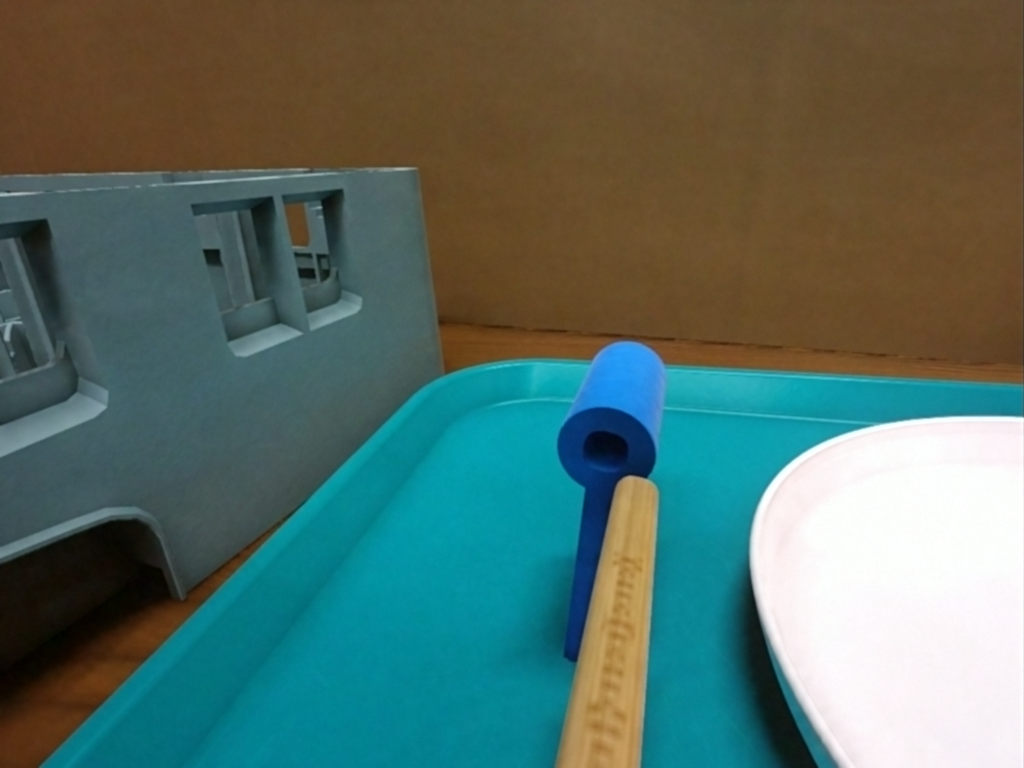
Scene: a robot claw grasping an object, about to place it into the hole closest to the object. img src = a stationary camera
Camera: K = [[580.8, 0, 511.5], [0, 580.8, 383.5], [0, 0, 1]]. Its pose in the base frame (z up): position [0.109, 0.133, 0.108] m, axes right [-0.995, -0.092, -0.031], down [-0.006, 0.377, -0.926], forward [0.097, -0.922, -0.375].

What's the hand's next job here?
Move the object 6.7 mm left and 1.6 mm toward the camera. Then slide it straight in.
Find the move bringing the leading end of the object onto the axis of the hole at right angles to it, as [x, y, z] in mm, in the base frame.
[6.3, -1.2, 2.6]
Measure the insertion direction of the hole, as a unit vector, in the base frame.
[-0.19, -0.98, 0.00]
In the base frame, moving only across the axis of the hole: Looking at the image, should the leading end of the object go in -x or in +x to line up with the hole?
+x
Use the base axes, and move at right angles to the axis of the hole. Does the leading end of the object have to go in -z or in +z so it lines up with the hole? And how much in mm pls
+z, 2.6 mm
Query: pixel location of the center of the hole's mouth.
(605, 451)
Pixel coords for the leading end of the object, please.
(636, 492)
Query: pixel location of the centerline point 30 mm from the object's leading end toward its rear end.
(617, 620)
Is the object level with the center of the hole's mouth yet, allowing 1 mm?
no
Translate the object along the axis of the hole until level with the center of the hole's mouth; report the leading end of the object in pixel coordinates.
(640, 468)
